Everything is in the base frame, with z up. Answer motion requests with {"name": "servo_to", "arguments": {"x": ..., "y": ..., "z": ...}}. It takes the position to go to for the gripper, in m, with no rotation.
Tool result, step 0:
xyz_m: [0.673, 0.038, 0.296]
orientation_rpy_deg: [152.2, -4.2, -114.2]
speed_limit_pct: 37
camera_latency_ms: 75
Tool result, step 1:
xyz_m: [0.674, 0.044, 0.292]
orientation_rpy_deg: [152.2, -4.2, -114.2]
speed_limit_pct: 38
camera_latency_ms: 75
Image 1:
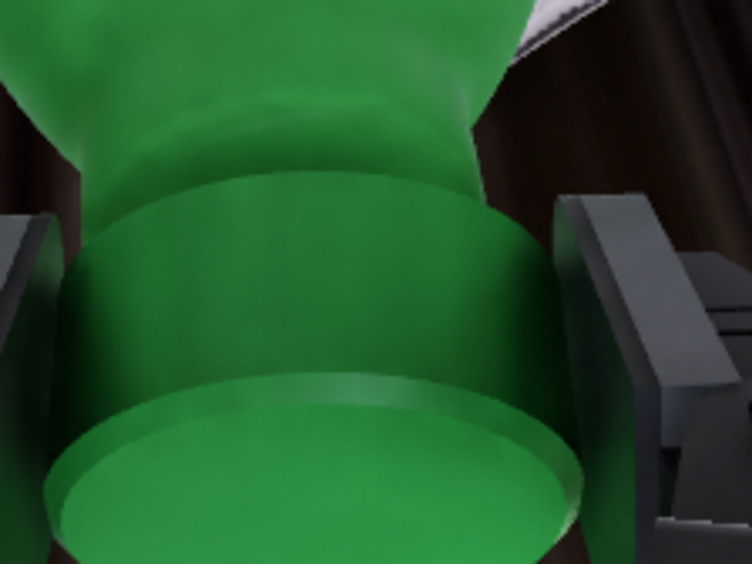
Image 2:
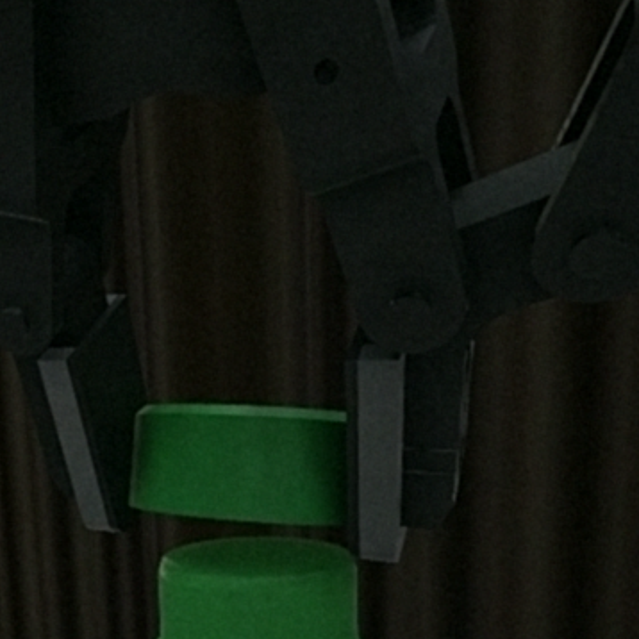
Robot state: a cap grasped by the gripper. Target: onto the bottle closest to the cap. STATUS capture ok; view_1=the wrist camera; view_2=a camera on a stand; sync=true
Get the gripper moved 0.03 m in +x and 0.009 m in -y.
{"name": "servo_to", "arguments": {"x": 0.704, "y": 0.035, "z": 0.292}}
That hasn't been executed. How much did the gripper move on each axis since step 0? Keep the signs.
[0.001, 0.006, -0.004]
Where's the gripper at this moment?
[0.674, 0.044, 0.292]
